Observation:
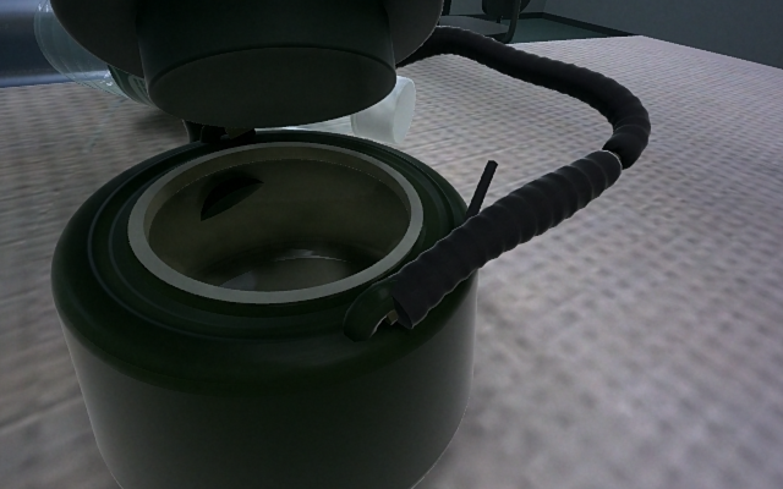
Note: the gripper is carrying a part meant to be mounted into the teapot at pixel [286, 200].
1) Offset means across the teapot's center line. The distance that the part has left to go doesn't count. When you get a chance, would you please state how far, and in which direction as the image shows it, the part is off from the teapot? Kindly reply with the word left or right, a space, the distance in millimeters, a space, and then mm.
right 1.0 mm

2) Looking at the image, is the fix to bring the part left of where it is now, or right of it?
The fix is to bring it left.

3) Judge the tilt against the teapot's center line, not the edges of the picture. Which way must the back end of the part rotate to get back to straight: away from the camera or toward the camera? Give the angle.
Toward the camera, 37°

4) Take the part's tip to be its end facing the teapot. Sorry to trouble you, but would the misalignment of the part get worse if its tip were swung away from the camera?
No

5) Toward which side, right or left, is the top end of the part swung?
left

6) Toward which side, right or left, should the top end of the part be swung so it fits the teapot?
right

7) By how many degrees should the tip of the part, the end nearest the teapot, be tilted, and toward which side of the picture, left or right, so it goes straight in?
4° to the left
